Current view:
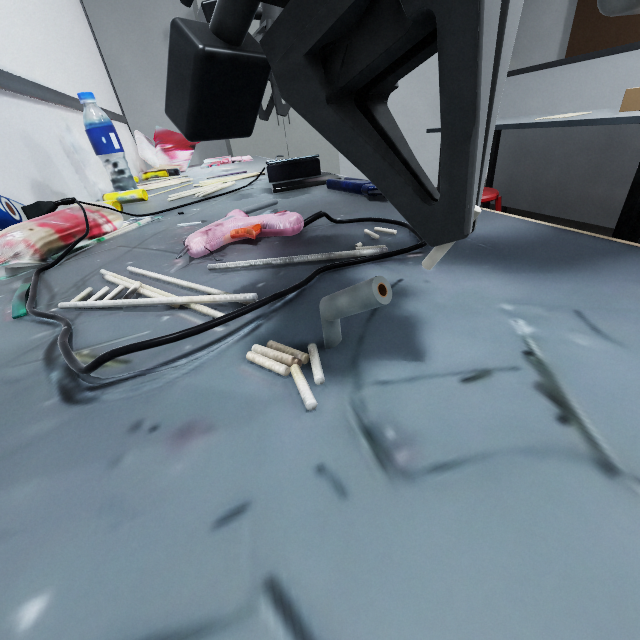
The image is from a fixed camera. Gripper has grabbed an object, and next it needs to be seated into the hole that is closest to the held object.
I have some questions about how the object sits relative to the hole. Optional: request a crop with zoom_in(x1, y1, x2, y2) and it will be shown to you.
zoom_in(350, 220, 470, 340)
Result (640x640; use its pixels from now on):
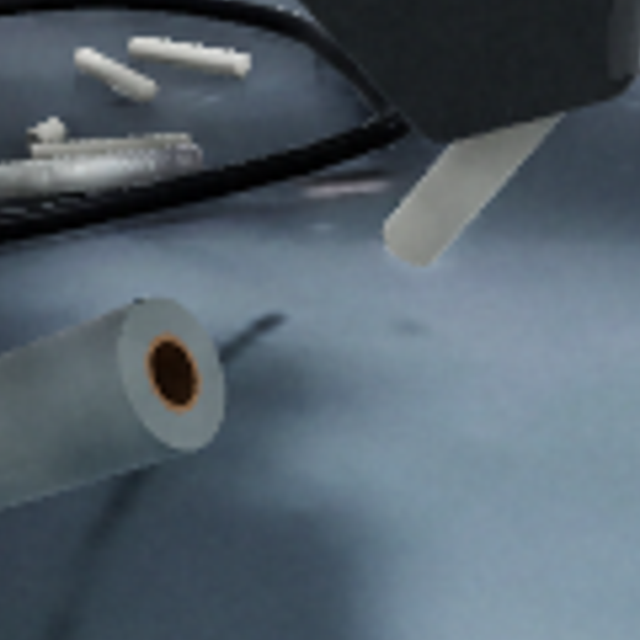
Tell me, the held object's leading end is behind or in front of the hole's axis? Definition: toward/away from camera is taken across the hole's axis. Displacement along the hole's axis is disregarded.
Behind
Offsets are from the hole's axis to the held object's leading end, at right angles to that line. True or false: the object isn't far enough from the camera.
False
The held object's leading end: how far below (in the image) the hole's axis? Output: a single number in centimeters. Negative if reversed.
-0.31
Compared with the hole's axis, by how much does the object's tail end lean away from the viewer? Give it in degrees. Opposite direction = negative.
-4.4
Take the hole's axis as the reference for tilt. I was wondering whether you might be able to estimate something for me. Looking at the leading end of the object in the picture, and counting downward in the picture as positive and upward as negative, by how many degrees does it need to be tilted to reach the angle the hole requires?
-26.6°
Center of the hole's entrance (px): (173, 373)
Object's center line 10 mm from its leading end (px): (490, 148)
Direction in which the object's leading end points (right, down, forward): [-0.35, 0.58, 0.74]
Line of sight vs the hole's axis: 52.8 deg
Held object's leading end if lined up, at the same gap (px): (409, 290)
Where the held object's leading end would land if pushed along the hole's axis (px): (171, 335)
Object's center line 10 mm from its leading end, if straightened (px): (530, 201)
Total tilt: 26.9 deg
